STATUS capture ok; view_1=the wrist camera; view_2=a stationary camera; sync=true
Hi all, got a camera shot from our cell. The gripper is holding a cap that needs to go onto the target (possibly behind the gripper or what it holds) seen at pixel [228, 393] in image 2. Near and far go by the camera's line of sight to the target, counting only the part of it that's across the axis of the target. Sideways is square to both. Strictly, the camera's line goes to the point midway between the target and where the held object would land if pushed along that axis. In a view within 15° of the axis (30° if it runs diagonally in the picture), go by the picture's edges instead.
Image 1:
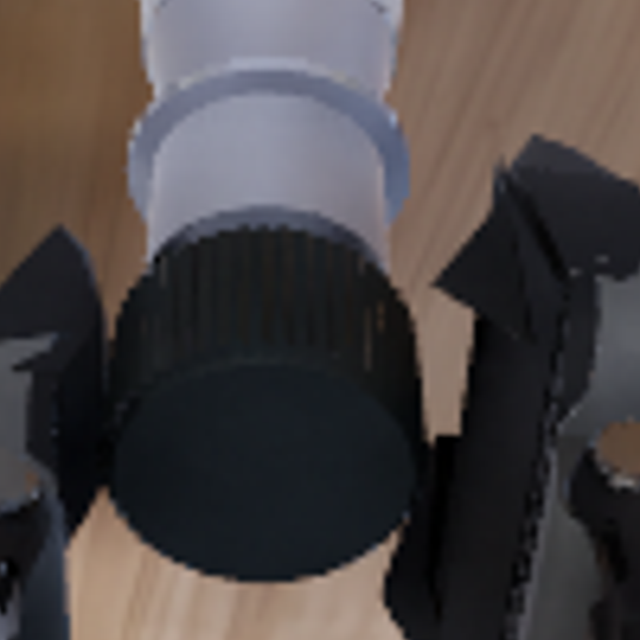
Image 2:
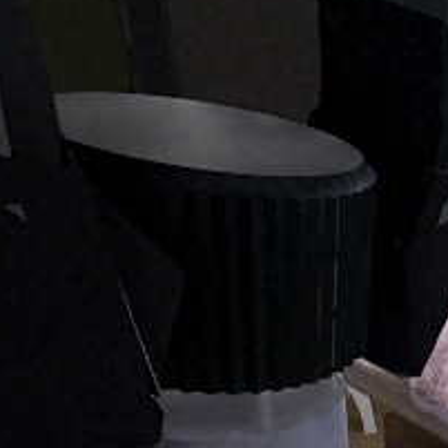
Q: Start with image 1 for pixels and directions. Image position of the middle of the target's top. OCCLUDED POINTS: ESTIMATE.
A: (266, 294)
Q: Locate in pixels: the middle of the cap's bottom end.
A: (264, 349)
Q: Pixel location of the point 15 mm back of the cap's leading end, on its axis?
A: (263, 448)
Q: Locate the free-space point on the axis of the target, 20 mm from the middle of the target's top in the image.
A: (264, 444)
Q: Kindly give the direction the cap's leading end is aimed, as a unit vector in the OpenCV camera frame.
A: [0.00, -0.66, 0.75]
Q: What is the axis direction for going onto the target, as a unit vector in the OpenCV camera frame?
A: [0.01, -0.78, 0.63]
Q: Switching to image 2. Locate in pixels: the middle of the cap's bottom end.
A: (219, 325)
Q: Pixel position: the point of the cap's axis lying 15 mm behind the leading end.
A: (210, 181)
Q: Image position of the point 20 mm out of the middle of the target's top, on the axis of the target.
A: (198, 207)
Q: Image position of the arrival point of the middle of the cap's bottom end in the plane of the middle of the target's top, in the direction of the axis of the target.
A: (230, 394)
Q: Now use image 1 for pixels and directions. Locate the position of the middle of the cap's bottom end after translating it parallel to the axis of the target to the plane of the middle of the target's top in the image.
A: (265, 292)
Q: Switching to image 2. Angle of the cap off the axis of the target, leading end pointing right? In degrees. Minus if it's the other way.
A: -5
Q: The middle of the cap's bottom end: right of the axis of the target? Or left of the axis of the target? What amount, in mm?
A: Right, 0.3 mm
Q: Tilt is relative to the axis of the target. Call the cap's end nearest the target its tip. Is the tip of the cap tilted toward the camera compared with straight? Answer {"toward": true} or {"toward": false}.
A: {"toward": false}
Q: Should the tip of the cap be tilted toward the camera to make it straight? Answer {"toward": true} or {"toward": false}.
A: {"toward": true}
